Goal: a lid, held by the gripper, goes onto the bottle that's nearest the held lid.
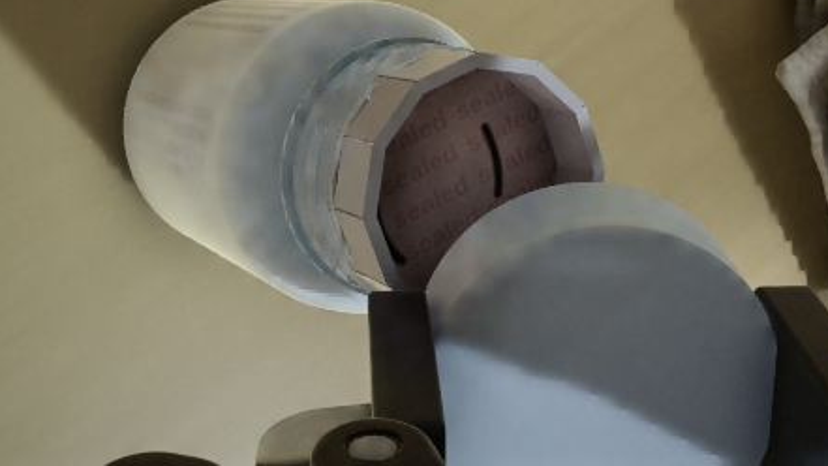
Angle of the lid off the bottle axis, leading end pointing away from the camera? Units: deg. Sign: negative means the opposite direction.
21
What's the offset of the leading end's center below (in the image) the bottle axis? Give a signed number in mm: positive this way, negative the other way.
14.5
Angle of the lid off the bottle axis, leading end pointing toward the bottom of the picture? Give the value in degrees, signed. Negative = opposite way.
-18
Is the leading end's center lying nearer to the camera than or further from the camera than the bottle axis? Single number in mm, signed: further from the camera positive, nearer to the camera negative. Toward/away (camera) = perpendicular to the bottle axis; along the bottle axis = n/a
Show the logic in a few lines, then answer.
Leading end at [581, 339], bottle at [490, 192]
Gap along the axis ≈ 11.2 mm
Pushed straight on, it lands at [535, 320]
Its miss has a component of 85.0 px further from the camera
Scale that way ≈ 6.04 px/mm
Offset = 85.0 / 6.04 = 14.1 mm
=> 14.1
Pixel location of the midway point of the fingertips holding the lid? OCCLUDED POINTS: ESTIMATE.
[586, 354]
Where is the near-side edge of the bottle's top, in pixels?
[372, 147]
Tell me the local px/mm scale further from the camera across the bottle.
6.2
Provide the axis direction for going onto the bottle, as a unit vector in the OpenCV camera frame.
[-0.45, -0.10, 0.89]
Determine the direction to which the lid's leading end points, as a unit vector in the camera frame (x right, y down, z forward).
[-0.02, -0.27, 0.96]
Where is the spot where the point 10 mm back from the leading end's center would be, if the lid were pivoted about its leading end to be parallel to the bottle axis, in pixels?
[627, 359]
